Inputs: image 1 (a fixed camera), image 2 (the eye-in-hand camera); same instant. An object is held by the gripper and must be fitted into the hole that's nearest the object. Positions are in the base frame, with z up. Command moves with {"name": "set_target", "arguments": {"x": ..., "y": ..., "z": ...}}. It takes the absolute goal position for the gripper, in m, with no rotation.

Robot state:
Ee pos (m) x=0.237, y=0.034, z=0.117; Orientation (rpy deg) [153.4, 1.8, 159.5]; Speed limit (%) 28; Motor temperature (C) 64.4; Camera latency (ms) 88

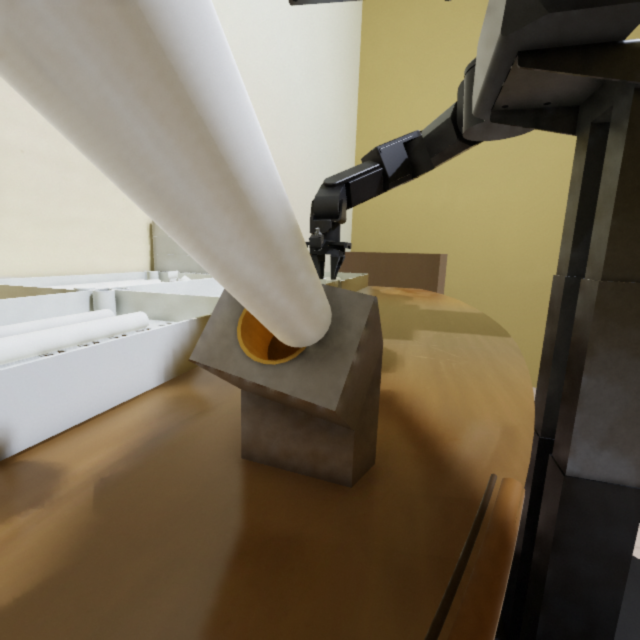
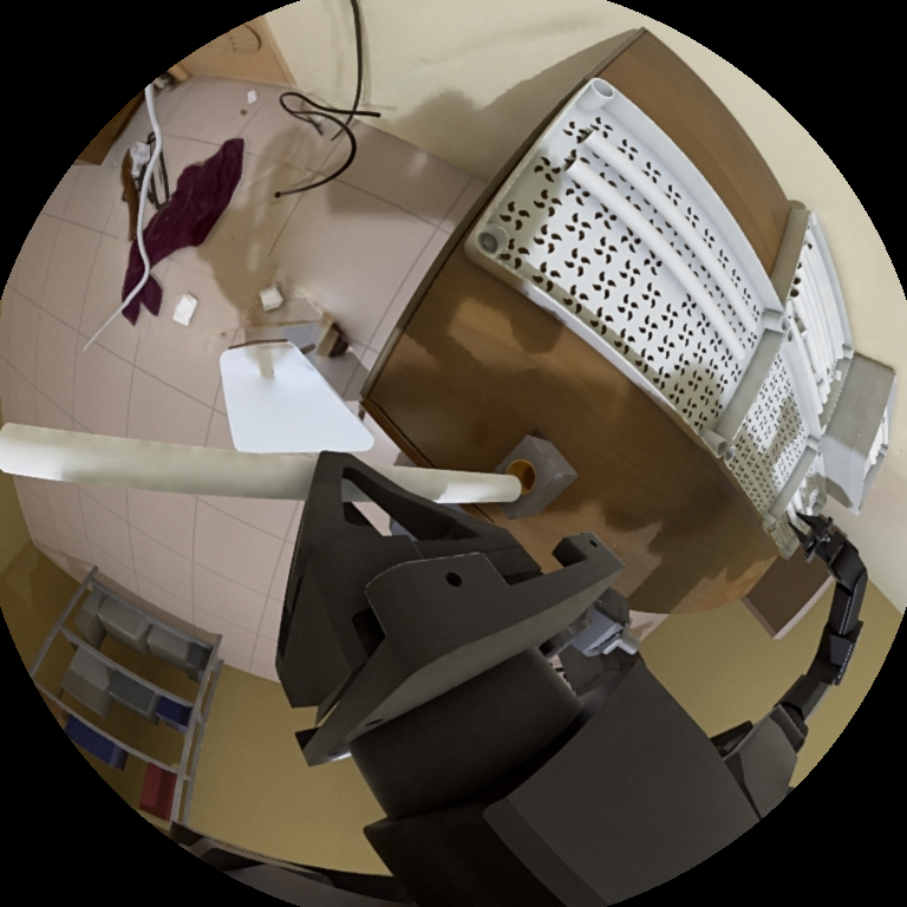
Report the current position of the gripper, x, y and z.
x=0.237, y=0.034, z=0.117
